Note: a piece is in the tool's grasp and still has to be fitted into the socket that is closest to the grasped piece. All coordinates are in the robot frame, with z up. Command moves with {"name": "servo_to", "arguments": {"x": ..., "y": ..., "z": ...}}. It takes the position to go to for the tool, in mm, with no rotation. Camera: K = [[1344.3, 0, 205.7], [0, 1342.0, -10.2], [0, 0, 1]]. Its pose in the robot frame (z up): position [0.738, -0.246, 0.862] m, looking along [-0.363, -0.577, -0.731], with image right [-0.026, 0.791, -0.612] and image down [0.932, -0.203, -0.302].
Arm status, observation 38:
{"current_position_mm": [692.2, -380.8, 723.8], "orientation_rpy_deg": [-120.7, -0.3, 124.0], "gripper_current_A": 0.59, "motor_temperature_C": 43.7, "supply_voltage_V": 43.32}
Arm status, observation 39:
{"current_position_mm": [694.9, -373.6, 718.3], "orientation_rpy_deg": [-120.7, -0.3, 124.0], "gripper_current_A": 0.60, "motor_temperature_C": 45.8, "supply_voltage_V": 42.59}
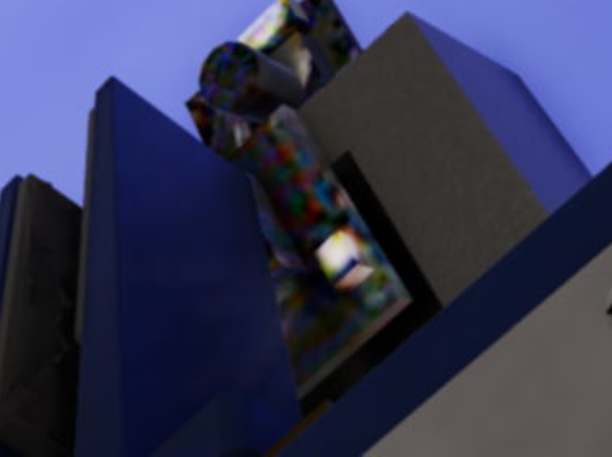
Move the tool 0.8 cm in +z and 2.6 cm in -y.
{"name": "servo_to", "arguments": {"x": 694.9, "y": -399.6, "z": 726.3}}
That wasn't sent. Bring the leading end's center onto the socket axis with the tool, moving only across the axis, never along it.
{"name": "servo_to", "arguments": {"x": 704.3, "y": -365.9, "z": 718.3}}
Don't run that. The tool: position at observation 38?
[692.2, -380.8, 723.8]
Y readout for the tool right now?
-373.6
